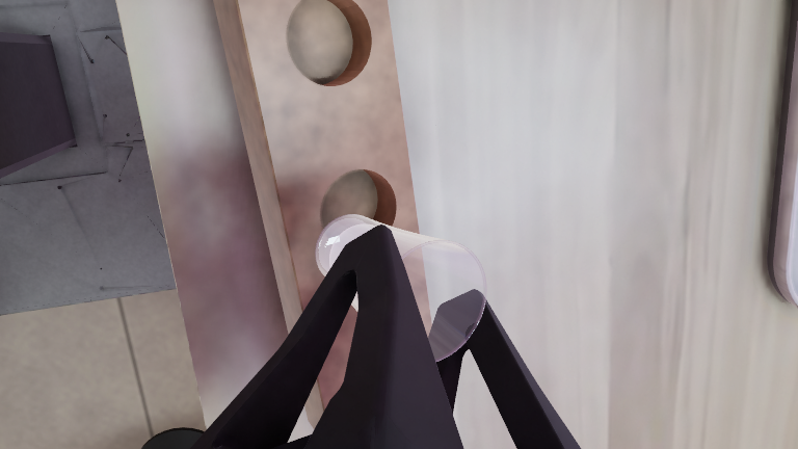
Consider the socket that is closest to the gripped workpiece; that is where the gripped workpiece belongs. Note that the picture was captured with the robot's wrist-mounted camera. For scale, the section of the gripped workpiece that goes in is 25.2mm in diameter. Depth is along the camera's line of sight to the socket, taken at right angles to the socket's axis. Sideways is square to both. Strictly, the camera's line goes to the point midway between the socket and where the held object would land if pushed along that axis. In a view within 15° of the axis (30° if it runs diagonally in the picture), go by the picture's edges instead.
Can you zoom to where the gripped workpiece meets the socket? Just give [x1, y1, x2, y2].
[200, 100, 470, 370]
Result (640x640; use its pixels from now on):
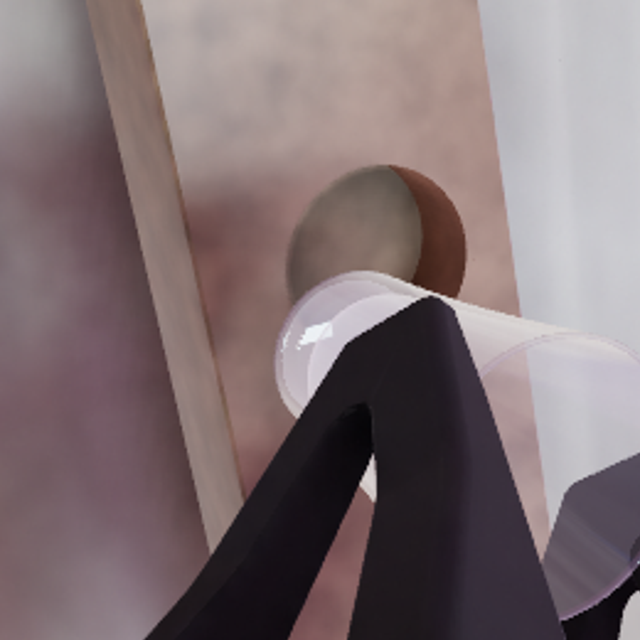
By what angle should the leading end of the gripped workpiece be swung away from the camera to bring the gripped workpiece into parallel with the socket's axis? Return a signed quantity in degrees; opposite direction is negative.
0.6
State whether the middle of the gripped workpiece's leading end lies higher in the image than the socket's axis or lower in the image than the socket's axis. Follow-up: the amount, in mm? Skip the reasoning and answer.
Lower, 12.9 mm
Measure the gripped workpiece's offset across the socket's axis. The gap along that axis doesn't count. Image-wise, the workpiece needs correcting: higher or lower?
Higher
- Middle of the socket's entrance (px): [379, 263]
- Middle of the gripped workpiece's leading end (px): [351, 351]
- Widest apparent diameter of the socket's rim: 198 px
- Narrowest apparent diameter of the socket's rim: 175 px
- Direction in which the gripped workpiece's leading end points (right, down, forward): [-0.48, -0.23, 0.85]
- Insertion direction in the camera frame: [-0.47, -0.22, 0.85]
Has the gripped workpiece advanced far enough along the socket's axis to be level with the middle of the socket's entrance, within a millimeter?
No
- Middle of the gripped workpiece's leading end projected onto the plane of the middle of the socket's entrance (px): [337, 343]
